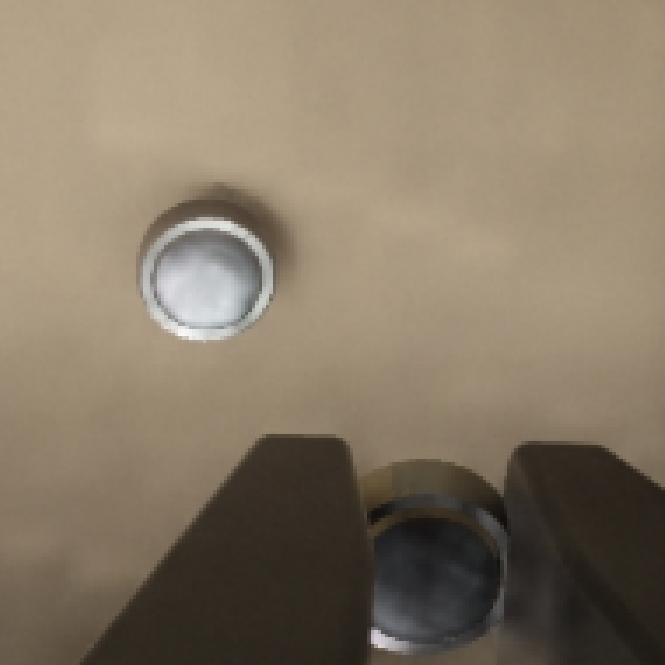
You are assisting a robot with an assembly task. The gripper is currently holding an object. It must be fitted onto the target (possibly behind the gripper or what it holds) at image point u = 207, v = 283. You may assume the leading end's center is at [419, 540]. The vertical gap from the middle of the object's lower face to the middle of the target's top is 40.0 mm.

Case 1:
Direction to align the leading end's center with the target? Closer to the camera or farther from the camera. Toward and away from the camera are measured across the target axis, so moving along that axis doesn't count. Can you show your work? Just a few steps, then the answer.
Leading end at [419, 540], target at [207, 283]
Gap along the axis ≈ 40.0 mm
Pushed straight on, it lands at [352, 206]
Its miss has a component of 60.4 px closer to the camera
Scale that way ≈ 14.92 px/mm
Offset = 60.4 / 14.92 = 4.0 mm
So: Farther
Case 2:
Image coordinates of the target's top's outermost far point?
[215, 346]
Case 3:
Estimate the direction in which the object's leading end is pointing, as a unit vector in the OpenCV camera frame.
[-0.01, -0.33, 0.94]
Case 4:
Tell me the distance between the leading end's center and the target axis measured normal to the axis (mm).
10.3 mm
